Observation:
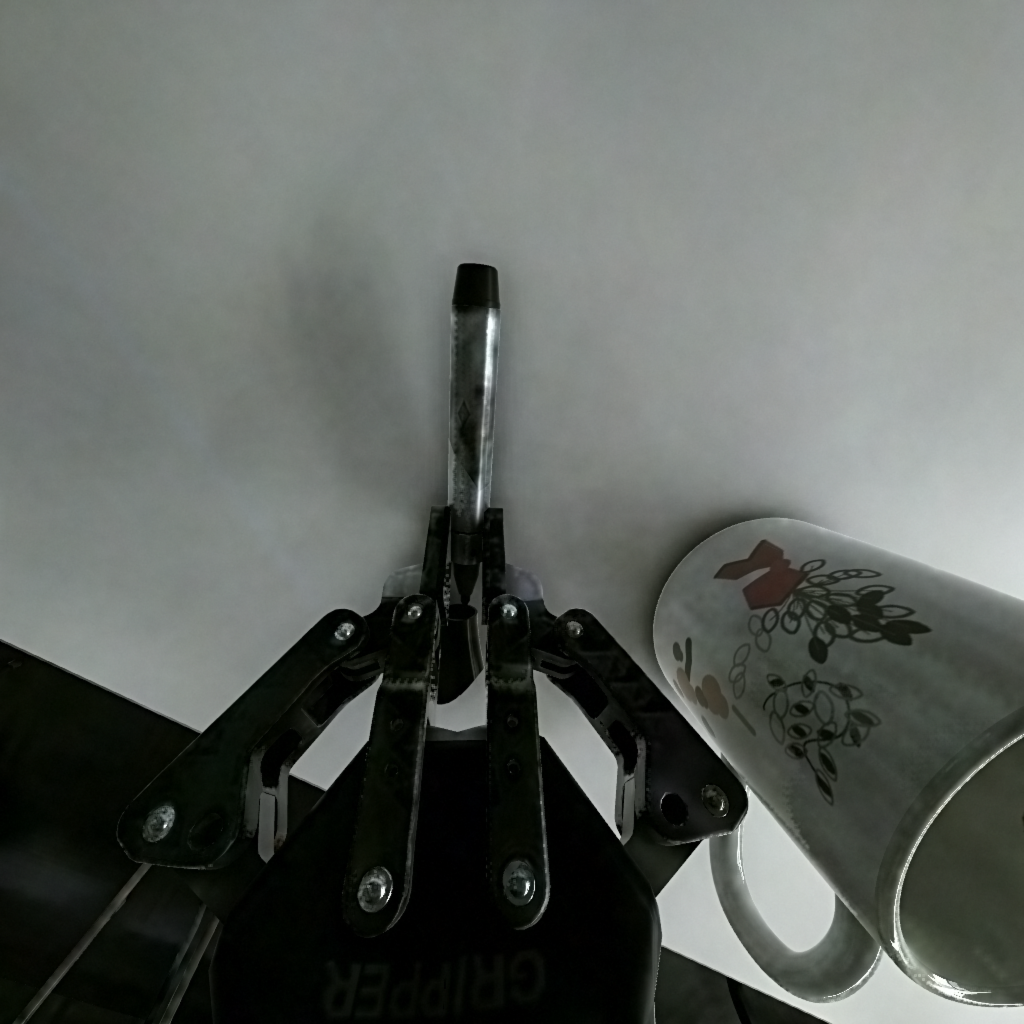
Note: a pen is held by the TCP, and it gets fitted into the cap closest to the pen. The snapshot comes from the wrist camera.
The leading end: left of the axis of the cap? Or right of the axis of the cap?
right
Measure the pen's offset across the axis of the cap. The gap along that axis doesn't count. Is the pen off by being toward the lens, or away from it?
Away from the lens, 3 mm.
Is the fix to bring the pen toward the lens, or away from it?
Toward the lens, 3 mm.
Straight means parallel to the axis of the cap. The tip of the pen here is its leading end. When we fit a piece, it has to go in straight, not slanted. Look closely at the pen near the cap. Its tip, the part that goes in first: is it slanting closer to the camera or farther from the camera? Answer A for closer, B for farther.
B
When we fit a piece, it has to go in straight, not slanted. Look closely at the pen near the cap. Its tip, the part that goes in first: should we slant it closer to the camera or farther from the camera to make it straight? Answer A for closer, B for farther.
A
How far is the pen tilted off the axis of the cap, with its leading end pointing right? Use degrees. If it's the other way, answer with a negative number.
1
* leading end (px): [465, 605]
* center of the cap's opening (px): [458, 611]
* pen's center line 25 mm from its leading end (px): [467, 552]
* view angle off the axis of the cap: 64°
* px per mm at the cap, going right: 2.5
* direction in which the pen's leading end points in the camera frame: [-0.08, 0.92, 0.38]
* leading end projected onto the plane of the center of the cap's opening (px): [464, 608]
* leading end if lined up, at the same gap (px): [458, 608]
